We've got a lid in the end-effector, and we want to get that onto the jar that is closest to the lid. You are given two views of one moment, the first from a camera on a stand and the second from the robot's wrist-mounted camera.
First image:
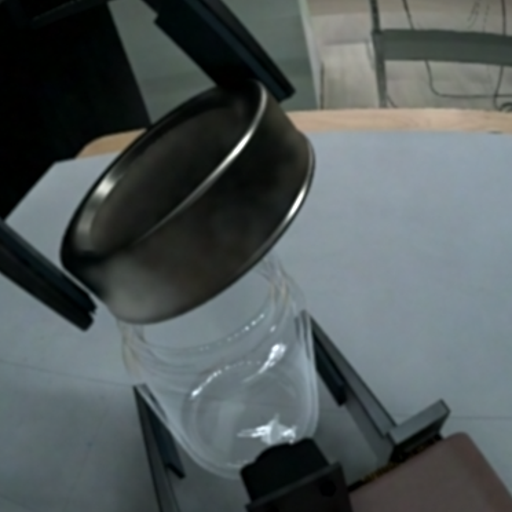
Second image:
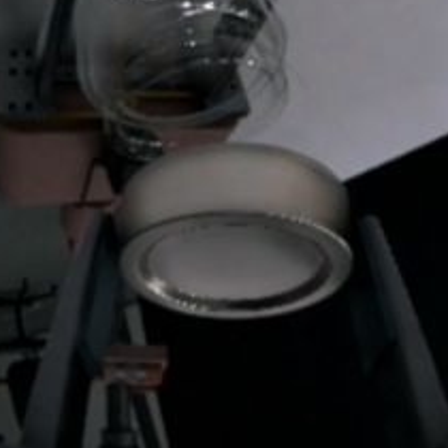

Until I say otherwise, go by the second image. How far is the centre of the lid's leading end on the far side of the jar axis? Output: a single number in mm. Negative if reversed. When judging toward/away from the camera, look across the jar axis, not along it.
12.1

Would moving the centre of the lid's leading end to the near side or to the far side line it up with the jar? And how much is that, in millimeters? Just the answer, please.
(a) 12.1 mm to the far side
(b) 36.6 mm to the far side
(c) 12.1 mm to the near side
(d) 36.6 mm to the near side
c

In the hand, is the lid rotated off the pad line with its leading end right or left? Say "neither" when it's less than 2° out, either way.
neither

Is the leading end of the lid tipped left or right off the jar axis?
right

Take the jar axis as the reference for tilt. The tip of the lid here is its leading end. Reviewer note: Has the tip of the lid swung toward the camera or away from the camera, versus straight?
The tip has swung 17.7° away from the camera.

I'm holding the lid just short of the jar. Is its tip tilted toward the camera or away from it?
Away from the camera.

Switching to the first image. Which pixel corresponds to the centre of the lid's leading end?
(198, 214)

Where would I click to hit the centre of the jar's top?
(194, 282)

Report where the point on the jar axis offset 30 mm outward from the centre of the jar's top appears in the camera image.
(166, 214)

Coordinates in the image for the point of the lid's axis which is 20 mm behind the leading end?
(152, 164)

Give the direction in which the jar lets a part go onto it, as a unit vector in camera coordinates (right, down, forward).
[0.27, 0.66, 0.70]

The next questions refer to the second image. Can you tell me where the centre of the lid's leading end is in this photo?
(234, 219)

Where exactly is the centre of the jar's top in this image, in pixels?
(200, 120)

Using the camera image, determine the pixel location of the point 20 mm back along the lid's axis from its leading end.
(235, 276)

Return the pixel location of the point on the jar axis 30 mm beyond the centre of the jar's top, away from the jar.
(223, 205)

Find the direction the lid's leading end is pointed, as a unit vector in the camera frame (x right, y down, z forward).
[-0.02, -0.78, 0.63]

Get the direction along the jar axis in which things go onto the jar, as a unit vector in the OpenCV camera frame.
[-0.27, -0.89, 0.37]

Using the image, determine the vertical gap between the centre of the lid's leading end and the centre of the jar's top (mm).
31.8 mm

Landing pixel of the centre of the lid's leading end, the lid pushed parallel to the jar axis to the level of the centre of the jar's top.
(211, 135)

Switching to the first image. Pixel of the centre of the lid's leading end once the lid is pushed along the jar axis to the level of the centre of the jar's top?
(224, 290)

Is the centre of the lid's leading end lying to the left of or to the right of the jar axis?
right

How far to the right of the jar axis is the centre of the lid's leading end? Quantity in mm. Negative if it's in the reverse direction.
8.7

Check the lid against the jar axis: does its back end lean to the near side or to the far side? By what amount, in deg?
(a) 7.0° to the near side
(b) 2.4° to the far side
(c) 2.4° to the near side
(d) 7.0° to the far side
d

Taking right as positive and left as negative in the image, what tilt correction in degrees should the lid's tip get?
-21.0°

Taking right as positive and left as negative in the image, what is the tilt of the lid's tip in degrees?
21.0°
